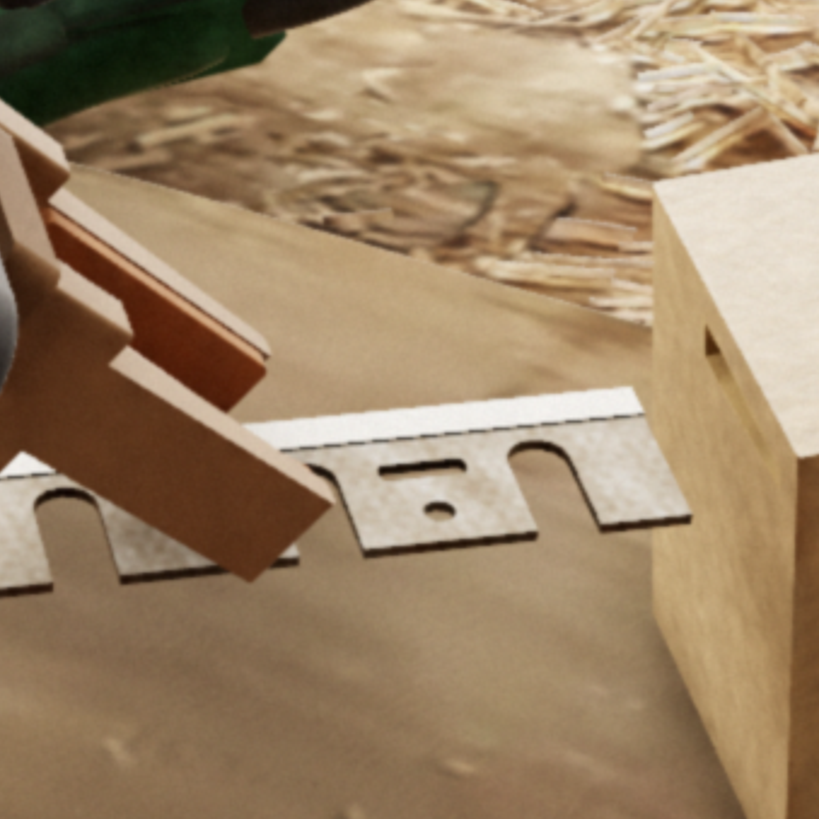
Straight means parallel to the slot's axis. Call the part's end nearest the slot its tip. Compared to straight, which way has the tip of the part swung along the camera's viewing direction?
Away from the camera
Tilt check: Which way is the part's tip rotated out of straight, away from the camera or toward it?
The tip is rotated 4° away from the camera.
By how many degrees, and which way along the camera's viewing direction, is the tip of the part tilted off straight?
4° away from the camera
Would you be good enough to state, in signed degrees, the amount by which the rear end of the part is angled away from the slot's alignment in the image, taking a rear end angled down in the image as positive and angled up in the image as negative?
-5°
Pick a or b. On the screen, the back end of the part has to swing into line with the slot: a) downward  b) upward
a
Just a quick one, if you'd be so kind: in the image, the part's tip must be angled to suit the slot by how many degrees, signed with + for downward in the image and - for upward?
-5°
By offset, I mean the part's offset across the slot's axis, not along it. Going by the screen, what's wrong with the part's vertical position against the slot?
It's low
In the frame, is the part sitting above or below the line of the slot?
Below
